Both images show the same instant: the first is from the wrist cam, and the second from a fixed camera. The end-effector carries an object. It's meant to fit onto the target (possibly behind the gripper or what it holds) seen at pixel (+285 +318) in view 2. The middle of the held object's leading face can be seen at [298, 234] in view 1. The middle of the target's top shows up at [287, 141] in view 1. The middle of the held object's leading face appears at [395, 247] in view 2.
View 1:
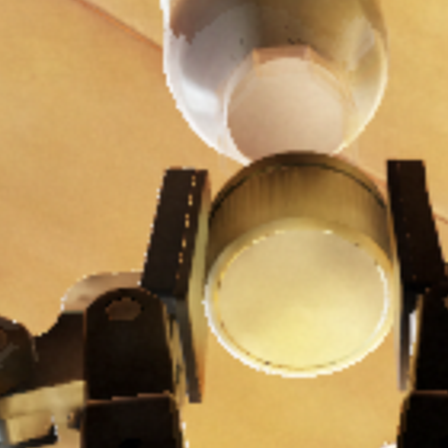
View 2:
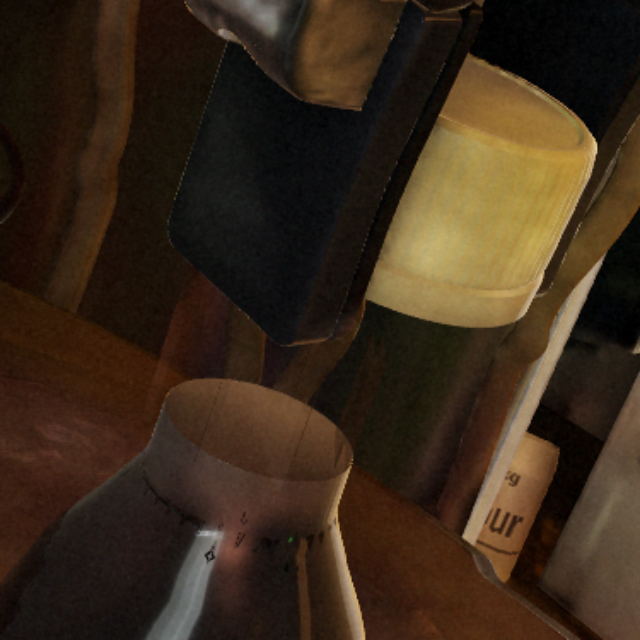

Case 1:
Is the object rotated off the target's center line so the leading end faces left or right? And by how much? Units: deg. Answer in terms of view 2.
left, 1°

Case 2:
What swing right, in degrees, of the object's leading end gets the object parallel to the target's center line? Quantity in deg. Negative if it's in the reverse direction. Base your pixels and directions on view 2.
1

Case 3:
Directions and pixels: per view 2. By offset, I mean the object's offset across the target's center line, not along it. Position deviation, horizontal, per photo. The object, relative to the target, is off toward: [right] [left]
Right

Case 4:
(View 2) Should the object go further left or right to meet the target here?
left

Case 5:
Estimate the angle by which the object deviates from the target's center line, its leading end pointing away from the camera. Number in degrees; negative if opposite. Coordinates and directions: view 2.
5

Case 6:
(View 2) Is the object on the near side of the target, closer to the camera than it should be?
Yes

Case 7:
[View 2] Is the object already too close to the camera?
Yes

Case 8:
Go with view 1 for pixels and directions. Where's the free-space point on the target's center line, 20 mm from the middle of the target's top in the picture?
[294, 188]

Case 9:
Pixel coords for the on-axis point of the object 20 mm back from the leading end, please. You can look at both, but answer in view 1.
[301, 301]

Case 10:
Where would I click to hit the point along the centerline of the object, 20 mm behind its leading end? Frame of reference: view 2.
[461, 86]

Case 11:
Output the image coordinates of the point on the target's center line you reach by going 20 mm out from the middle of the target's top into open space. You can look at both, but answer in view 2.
[338, 168]

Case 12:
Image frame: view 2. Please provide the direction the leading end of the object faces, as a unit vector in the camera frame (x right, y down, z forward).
[-0.35, 0.81, 0.46]

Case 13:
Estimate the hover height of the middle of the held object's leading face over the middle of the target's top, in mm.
15 mm

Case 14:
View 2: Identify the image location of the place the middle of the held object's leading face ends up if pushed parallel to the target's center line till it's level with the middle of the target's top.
[351, 363]

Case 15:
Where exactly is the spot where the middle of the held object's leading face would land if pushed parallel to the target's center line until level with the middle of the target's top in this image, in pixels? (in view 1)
[293, 196]

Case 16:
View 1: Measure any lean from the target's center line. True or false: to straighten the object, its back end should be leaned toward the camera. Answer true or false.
true
